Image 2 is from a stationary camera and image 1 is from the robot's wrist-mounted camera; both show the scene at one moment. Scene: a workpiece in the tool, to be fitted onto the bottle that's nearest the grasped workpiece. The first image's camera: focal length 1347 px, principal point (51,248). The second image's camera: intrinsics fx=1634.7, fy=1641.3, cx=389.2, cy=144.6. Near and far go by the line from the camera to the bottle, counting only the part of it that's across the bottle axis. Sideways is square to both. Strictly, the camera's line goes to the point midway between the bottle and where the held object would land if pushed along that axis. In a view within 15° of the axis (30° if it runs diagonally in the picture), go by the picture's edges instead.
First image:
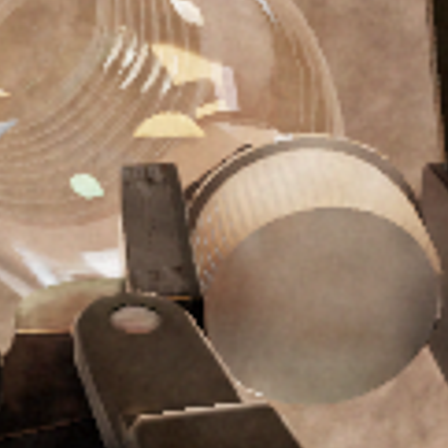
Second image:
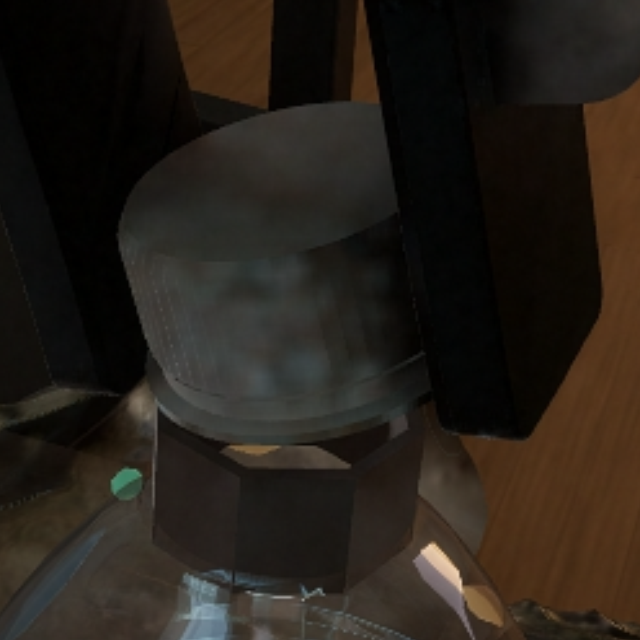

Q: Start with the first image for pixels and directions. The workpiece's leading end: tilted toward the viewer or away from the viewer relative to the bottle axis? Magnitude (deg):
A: 5° away
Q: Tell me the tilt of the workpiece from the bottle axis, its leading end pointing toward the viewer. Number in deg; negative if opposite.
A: -5
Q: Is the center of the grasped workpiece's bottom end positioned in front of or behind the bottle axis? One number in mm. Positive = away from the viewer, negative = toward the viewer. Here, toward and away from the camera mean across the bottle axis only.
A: 1.7
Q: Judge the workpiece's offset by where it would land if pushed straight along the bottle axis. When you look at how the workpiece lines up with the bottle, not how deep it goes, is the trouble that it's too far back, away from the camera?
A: Yes
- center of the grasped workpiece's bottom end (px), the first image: (299,245)
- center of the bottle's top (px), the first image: (257,233)
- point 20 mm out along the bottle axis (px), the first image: (324,287)
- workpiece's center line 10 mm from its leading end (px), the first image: (313,285)
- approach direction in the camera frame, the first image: [-0.25, -0.33, 0.91]
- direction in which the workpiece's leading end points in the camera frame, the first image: [0.00, -0.48, 0.88]
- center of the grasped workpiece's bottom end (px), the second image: (324,336)
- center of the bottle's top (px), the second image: (289,399)
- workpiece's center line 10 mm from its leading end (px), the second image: (299,235)
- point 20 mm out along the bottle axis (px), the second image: (306,192)
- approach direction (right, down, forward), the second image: [-0.10, 0.91, 0.41]
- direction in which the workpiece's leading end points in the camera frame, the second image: [0.19, 0.88, 0.43]
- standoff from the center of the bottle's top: 7.0 mm
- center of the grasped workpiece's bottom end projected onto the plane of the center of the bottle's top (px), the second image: (318,406)
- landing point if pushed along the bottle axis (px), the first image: (276,227)
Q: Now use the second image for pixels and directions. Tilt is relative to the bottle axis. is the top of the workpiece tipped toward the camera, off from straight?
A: yes
